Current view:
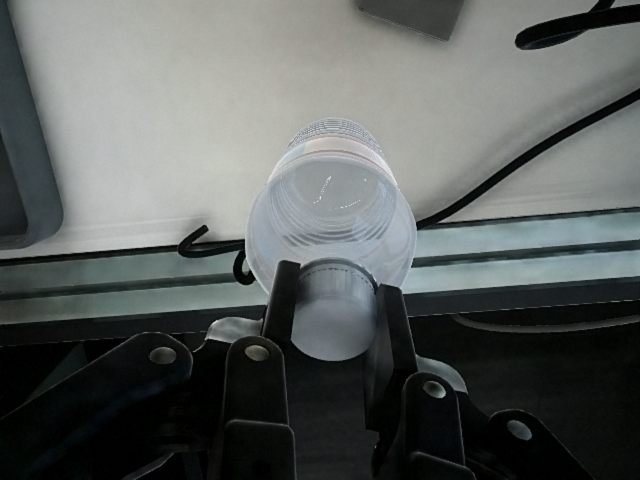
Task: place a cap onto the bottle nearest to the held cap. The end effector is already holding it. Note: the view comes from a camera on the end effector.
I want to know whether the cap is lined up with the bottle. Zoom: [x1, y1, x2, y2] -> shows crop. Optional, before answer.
[240, 220, 380, 360]
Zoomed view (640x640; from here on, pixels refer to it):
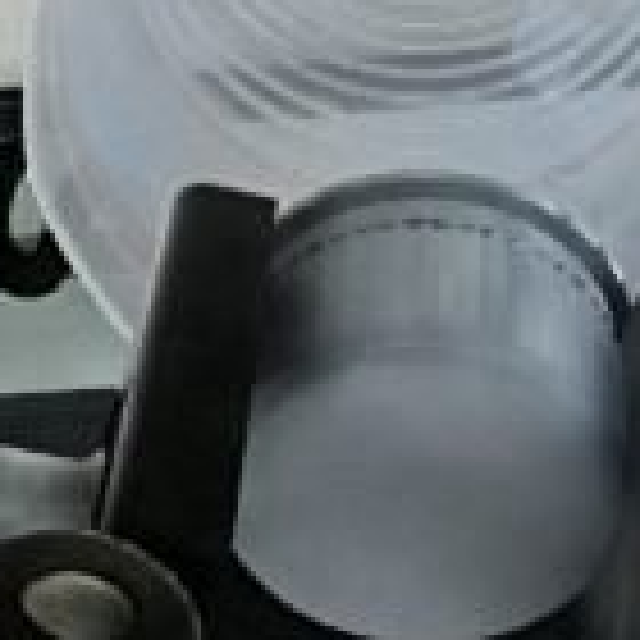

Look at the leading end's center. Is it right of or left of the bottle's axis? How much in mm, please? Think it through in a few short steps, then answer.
Leading end at [427, 332], bottle at [406, 258]
Gap along the axis ≈ 12.1 mm
Pushed straight on, it lands at [429, 260]
Its miss has a component of 22.6 px right
Scale that way ≈ 14.03 px/mm
Offset = 22.6 / 14.03 = 1.6 mm
Answer: Right, 1.6 mm

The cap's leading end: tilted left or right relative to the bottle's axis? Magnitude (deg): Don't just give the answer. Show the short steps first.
Leading end at [427, 332]
10 mm back along its center line: [423, 434]
If it were straight, that would be at [426, 401]
The difference has a component of 2.3 px left
At about 15.94 px/mm, that's 2.3 / 15.94 = 0.1 mm
Its tail end leans asin(0.1 / 10) = 1° that way, so its leading end points right
Answer: Right, 1 degree

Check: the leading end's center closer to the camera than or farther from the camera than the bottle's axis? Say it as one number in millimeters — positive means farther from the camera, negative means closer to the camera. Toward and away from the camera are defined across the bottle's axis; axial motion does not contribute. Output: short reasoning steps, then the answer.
Leading end at [427, 332], bottle at [406, 258]
Gap along the axis ≈ 12.1 mm
Pushed straight on, it lands at [429, 260]
Its miss has a component of 1.1 px farther from the camera
Scale that way ≈ 12.9 px/mm
Offset = 1.1 / 12.9 = 0.1 mm
Answer: +0.1

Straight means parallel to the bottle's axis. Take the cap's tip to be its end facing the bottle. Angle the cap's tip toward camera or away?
away
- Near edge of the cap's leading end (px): [432, 165]
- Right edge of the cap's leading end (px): [635, 341]
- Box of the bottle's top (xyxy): [241, 103, 571, 407]
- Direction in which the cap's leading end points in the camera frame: [0.05, -0.56, 0.83]
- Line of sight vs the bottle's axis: 23 degrees
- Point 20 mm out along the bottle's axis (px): [401, 384]
